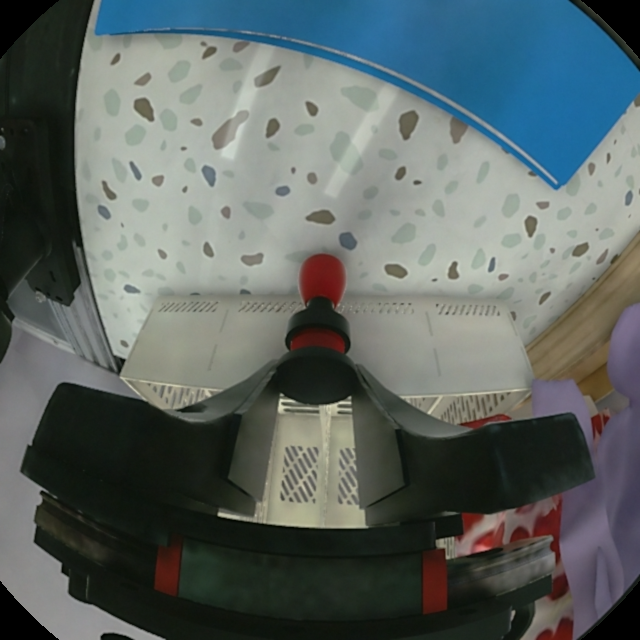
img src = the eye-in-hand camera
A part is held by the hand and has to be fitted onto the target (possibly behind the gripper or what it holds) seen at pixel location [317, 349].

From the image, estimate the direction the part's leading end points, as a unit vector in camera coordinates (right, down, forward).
[0.04, -0.67, 0.75]
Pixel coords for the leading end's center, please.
(316, 373)
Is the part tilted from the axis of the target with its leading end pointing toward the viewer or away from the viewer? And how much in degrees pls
7° away
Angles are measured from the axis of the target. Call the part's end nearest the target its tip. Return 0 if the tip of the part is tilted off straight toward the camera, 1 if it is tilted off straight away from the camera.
1
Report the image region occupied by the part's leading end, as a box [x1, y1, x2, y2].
[275, 345, 357, 395]
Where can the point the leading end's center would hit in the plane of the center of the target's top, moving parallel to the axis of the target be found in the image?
(319, 334)
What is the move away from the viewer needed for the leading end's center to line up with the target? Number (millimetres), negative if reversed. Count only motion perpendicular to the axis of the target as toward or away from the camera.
15
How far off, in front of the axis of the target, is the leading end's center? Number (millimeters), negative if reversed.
15
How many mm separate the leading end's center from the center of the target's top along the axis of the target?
24 mm
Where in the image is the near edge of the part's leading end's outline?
(318, 345)
